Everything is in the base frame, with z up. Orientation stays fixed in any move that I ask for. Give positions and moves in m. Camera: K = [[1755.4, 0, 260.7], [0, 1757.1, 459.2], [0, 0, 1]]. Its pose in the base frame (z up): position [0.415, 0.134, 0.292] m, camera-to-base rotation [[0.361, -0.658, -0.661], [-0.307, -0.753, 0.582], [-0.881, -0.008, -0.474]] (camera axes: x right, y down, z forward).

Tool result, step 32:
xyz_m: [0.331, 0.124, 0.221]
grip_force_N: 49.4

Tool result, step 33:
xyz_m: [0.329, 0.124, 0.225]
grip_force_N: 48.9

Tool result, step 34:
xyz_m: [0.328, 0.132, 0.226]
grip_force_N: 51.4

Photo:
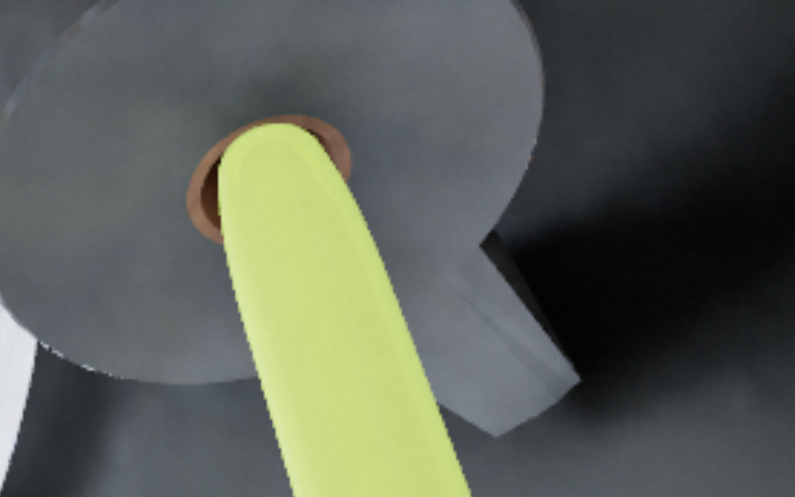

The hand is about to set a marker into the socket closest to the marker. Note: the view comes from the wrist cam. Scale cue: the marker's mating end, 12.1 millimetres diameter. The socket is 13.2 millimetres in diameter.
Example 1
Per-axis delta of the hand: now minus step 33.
[-0.001, 0.008, 0.001]

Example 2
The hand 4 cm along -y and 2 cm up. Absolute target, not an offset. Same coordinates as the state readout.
[0.328, 0.092, 0.246]

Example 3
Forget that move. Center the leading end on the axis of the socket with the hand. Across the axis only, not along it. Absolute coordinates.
[0.321, 0.132, 0.221]
